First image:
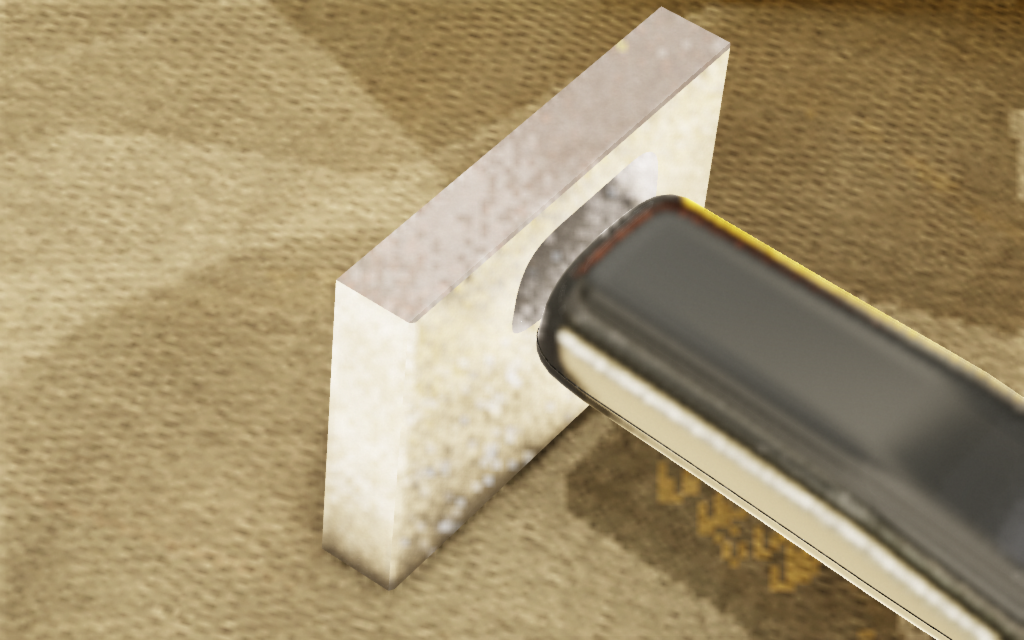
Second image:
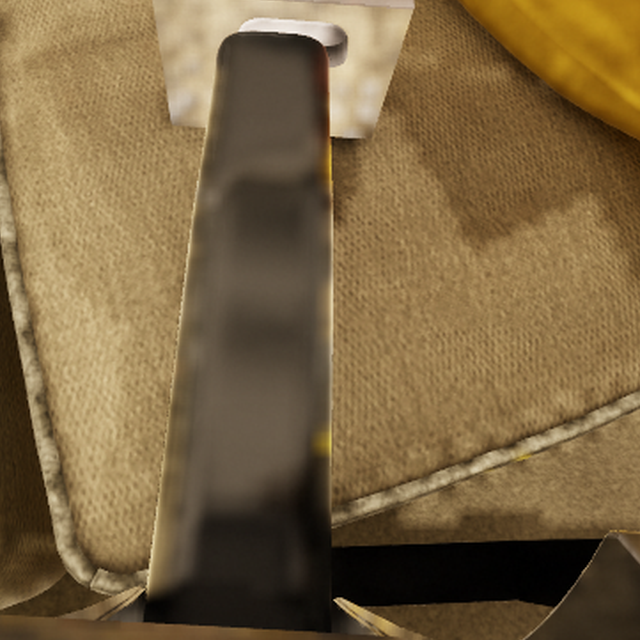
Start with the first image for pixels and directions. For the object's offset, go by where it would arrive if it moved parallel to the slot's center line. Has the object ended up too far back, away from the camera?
No
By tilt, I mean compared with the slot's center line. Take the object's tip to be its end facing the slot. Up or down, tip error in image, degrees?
Up 3°
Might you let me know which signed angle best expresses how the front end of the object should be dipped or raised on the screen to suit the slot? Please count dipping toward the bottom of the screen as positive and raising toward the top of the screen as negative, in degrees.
+3°
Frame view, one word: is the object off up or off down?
down
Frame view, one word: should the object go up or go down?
up
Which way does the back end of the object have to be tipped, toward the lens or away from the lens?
Toward the lens
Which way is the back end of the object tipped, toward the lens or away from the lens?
Away from the lens
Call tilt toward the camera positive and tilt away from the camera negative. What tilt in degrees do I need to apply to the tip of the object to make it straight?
-3°
